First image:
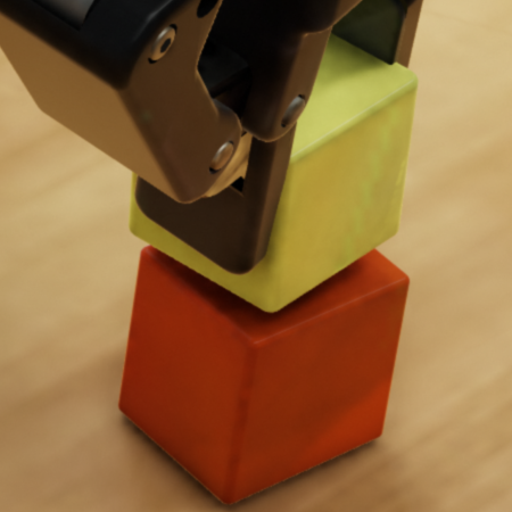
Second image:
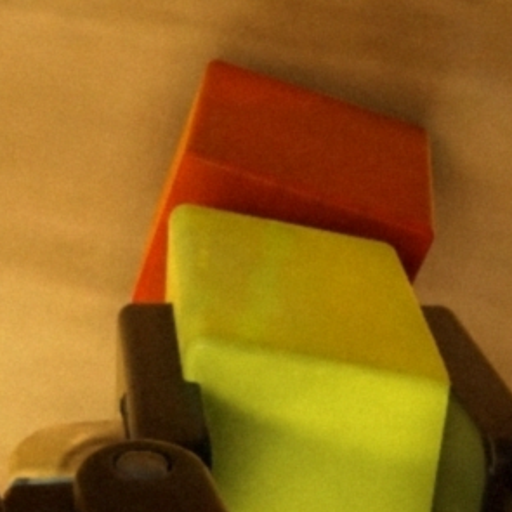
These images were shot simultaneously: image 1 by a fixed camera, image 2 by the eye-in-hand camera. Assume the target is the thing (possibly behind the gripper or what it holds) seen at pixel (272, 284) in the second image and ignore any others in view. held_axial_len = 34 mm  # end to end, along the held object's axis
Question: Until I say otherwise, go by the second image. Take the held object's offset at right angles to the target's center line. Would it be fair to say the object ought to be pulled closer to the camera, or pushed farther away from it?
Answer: pulled

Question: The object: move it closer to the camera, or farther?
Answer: Closer

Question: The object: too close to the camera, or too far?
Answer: Too far

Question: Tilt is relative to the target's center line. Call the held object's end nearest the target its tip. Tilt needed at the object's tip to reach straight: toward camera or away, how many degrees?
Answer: Toward, 3°

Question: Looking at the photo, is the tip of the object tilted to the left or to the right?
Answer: To the left.

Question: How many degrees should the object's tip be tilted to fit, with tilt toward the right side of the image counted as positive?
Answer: 10°

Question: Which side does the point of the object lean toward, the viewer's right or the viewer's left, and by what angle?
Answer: The viewer's left, 10°

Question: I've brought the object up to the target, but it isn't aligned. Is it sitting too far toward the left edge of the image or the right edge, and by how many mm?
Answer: The right edge, 1 mm

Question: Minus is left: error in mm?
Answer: 1 mm

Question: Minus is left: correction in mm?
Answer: -1 mm
